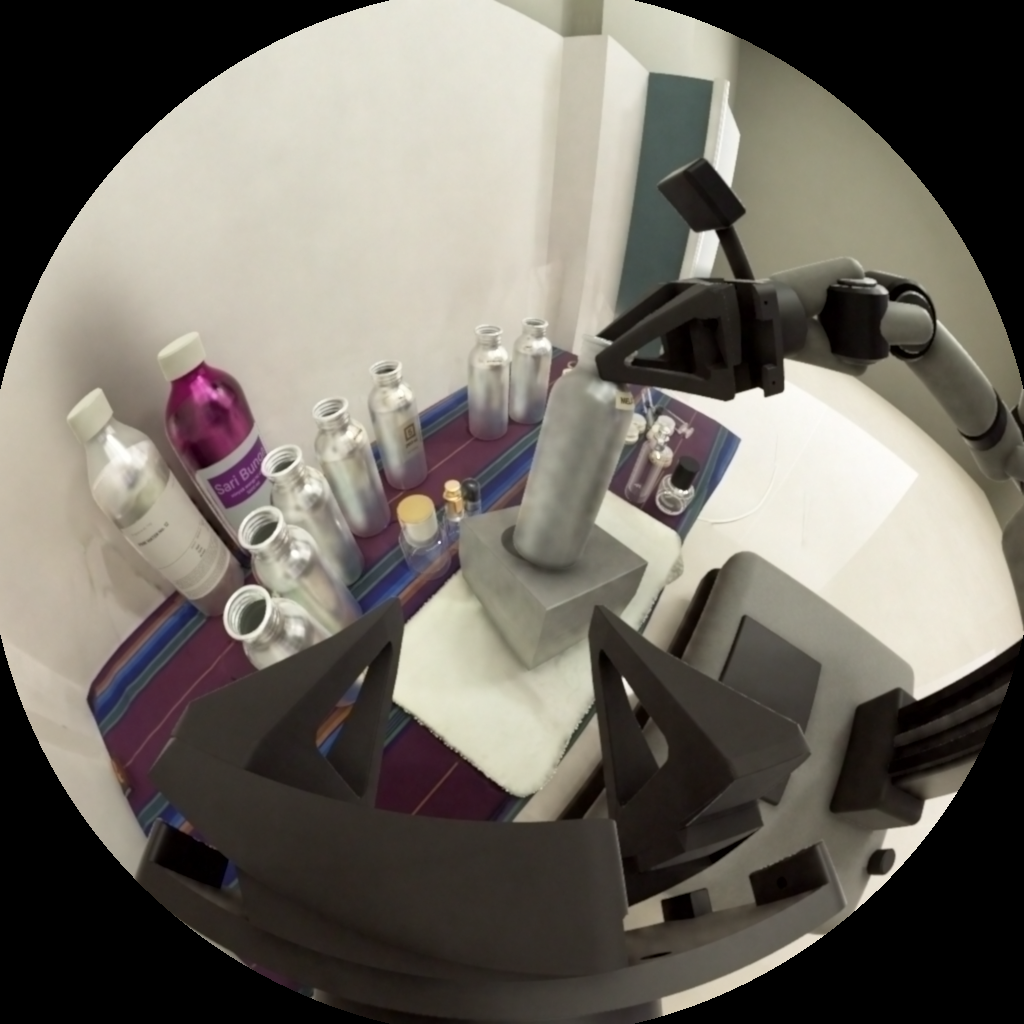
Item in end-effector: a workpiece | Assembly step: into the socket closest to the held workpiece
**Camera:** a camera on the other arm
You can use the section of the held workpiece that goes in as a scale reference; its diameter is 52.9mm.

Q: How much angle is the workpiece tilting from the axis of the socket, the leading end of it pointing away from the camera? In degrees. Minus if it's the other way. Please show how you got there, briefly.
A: Leading end at (547, 546)
50 mm back along its center line: (566, 489)
If it were straight, that would be at (558, 486)
The difference has a component of 0.7 px toward the camera
At about 0.62 px/mm, that's 0.7 / 0.62 = 1.1 mm
Its tail end leans asin(1.1 / 50) = 1° that way, so its leading end points away from the camera
Answer: 1
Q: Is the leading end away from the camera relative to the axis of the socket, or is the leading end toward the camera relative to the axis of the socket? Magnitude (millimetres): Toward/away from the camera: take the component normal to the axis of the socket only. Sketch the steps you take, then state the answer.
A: Leading end at (547, 546), socket at (535, 541)
Gap along the axis ≈ 4.3 mm
Pushed straight in, it lands at (546, 551)
Its miss has a component of 7.4 px toward the camera
Scale that way ≈ 0.74 px/mm
Offset = 7.4 / 0.74 = 10.0 mm
Answer: Toward, 10.0 mm
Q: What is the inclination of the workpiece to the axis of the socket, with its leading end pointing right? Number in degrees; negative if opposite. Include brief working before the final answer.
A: Leading end at (547, 546)
50 mm back along its center line: (566, 489)
If it were straight, that would be at (558, 486)
The difference has a component of 7.8 px right
At about 1.47 px/mm, that's 7.8 / 1.47 = 5.3 mm
Its tail end leans asin(5.3 / 50) = 6° that way, so its leading end points left
Answer: -6
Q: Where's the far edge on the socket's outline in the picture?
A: (539, 524)
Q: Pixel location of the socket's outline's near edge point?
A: (530, 562)
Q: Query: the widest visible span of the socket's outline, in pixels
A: 69 px
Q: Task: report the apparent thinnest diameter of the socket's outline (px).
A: 39 px
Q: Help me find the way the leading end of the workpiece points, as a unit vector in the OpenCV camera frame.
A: [-0.21, 0.82, 0.52]
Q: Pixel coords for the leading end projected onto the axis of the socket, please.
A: (536, 537)
